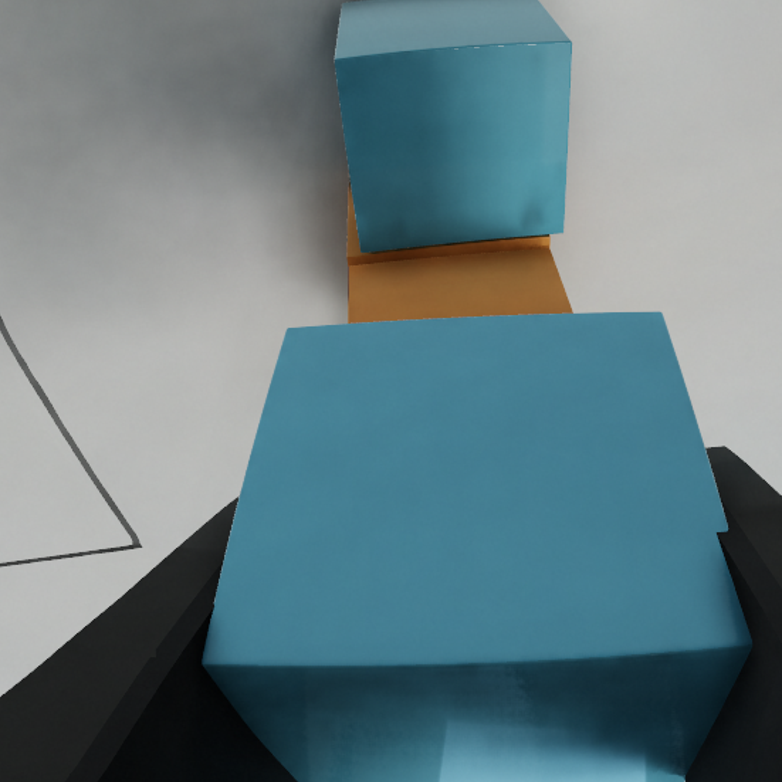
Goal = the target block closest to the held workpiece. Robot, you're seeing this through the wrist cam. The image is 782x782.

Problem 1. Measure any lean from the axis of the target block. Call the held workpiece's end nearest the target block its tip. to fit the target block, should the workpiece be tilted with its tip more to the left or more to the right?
left
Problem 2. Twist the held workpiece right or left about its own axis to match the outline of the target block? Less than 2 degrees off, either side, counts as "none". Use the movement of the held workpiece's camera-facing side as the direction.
none
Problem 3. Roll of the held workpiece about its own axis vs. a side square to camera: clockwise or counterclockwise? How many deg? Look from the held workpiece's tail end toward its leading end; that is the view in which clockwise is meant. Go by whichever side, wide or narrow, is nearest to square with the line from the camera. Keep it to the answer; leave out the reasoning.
counterclockwise, 2 degrees
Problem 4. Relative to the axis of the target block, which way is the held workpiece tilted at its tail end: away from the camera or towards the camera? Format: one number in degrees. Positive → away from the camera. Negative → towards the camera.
-4
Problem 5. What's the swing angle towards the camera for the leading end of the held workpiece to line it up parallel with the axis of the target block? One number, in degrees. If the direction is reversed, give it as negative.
4
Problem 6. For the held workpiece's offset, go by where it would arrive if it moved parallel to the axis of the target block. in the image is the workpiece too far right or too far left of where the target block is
too far left
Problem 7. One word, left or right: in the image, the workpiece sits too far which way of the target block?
left
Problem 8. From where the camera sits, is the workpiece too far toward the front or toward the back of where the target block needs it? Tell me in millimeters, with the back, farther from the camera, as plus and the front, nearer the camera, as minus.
+8 mm
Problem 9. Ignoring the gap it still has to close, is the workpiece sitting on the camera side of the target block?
No
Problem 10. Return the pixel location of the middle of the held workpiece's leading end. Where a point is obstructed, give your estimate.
[481, 449]
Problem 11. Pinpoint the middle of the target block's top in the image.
[458, 150]
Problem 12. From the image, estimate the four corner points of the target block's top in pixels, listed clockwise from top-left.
[332, 58], [574, 40], [565, 234], [359, 255]
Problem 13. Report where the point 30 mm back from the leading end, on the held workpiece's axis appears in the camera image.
[486, 671]
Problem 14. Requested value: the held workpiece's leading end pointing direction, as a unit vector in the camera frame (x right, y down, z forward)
[-0.04, -0.73, 0.69]
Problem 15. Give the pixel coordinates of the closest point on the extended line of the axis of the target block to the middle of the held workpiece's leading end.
[518, 394]
